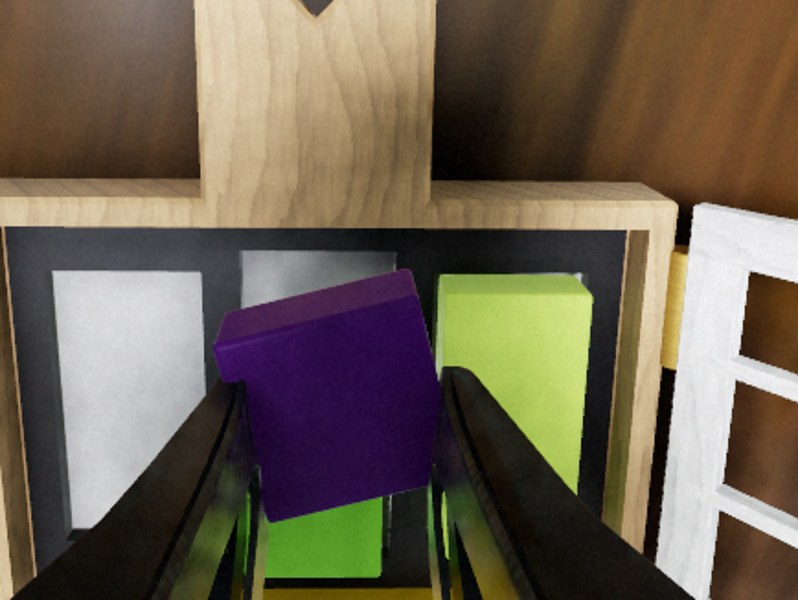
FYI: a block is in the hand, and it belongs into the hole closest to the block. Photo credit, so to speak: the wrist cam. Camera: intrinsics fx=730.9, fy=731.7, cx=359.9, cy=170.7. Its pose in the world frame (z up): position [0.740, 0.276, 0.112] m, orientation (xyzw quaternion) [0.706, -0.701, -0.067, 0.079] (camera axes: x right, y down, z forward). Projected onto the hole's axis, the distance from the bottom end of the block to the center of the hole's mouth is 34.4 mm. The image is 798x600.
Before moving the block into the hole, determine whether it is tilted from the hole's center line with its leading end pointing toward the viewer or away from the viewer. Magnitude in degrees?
Toward, 1°
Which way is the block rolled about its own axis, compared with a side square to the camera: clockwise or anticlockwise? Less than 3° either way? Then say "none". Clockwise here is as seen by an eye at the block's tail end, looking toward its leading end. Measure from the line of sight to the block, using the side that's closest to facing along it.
Anticlockwise
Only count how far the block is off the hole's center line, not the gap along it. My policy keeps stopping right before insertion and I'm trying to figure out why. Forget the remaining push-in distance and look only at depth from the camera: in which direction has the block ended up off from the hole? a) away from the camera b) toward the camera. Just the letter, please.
b
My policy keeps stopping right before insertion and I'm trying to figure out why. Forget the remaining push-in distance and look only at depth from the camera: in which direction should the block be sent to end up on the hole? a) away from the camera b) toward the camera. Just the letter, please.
a
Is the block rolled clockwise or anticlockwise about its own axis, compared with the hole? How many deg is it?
Anticlockwise, 15°
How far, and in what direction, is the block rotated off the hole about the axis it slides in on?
15 degrees counterclockwise
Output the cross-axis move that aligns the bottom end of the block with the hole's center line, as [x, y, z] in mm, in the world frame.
[-7.4, 4.6, 0.0]
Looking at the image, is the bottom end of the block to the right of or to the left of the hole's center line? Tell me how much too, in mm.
Right, 4.2 mm
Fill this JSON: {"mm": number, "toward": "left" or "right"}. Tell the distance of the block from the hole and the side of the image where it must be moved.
{"mm": 4.2, "toward": "left"}
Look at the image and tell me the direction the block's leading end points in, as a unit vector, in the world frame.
[0.02, 0.01, -1.00]
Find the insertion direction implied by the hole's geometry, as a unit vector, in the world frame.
[0.00, 0.00, -1.00]
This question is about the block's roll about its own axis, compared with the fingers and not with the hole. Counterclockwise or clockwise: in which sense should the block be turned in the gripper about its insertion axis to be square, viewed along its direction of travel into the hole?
Clockwise
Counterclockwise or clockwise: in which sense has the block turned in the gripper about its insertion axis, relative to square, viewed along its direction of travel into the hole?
Counterclockwise
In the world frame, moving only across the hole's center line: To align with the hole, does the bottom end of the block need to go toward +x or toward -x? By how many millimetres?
-x, 7.4 mm
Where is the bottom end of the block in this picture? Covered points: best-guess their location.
(340, 373)
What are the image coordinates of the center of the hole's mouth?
(318, 324)
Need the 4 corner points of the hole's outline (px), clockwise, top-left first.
(238, 250), (396, 250), (393, 395), (242, 395)
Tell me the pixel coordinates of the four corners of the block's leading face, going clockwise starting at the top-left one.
(223, 311), (409, 265), (451, 433), (274, 475)
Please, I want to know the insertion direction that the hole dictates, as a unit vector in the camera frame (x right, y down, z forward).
[-0.02, -0.21, 0.98]
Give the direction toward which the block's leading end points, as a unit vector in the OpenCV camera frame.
[-0.03, -0.22, 0.98]
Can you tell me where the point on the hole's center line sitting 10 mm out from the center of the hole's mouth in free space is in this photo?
(315, 347)
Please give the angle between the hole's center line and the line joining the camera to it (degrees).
24°
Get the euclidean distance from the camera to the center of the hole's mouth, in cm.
14.5 cm
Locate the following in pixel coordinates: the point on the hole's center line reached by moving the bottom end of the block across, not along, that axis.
(308, 420)
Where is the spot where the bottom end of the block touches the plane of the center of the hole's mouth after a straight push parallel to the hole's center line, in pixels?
(342, 288)
